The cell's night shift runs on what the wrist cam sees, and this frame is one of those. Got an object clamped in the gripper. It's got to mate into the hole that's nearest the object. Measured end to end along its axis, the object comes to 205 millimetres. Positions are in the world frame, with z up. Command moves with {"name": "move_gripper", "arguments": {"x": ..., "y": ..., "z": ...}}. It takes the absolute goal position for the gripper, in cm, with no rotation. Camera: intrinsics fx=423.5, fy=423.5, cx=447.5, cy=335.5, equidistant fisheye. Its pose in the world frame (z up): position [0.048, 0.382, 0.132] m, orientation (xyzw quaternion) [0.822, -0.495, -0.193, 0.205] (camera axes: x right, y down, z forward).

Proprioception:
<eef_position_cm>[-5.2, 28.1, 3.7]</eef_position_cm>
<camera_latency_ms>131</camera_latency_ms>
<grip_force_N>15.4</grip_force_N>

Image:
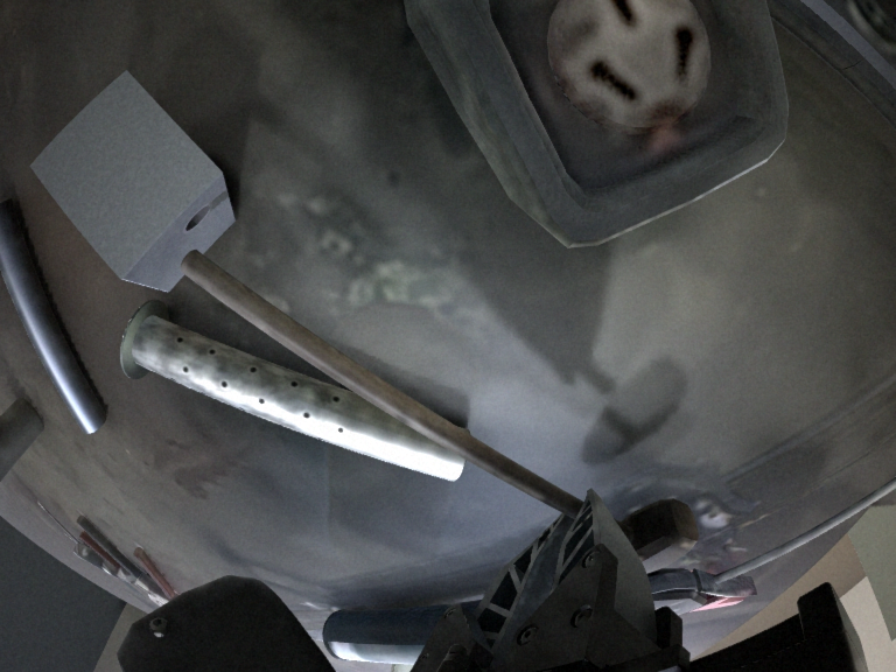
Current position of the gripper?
[-5.2, 28.1, 3.7]
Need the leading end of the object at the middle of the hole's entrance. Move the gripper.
{"name": "move_gripper", "arguments": {"x": -4.6, "y": 28.6, "z": 2.6}}
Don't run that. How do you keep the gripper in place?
{"name": "move_gripper", "arguments": {"x": -5.2, "y": 28.1, "z": 3.7}}
